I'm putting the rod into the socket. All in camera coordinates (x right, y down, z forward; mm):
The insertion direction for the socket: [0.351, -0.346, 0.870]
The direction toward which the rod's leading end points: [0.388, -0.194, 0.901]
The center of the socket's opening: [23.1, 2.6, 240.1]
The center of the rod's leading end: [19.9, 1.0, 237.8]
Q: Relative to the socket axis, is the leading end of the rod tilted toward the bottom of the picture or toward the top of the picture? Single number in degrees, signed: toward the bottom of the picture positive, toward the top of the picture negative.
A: 9

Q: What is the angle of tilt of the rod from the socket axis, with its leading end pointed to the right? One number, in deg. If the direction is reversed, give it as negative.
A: 3

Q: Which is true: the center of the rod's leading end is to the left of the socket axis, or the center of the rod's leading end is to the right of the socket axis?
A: left

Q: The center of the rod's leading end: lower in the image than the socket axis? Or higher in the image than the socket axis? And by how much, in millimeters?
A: 2.4 mm higher
